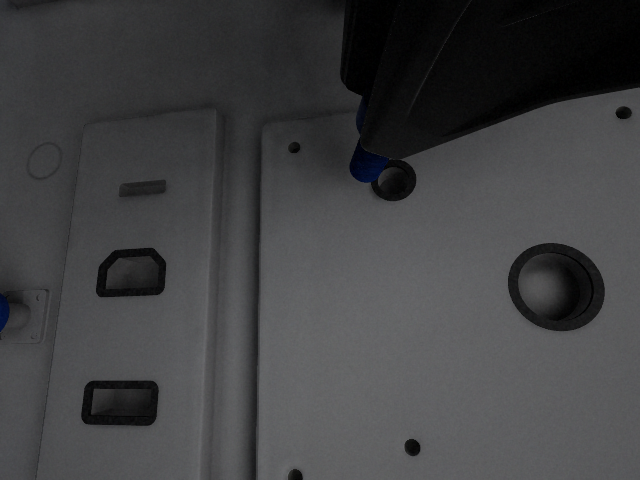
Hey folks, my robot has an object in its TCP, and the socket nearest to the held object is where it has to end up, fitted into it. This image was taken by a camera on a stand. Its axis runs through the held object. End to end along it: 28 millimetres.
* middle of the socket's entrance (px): (393, 179)
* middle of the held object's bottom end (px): (364, 169)
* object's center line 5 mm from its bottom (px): (369, 159)
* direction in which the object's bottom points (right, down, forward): [-0.10, 0.28, 0.95]
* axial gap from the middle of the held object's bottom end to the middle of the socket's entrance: 13 mm
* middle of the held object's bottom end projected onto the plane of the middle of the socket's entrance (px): (367, 187)

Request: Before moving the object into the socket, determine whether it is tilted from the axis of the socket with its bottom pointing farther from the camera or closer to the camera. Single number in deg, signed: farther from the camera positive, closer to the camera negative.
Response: -3

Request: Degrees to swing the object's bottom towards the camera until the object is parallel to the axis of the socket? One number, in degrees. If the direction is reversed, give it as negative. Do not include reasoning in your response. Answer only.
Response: -3

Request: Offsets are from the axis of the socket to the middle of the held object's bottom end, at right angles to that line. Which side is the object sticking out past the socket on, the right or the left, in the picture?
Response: left

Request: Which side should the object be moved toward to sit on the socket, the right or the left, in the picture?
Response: right

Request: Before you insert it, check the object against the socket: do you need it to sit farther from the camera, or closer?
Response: Farther

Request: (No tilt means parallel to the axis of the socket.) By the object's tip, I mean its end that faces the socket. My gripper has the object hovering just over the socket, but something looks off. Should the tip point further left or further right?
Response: Further right.

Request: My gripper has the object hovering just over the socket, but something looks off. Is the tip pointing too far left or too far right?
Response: Too far left.
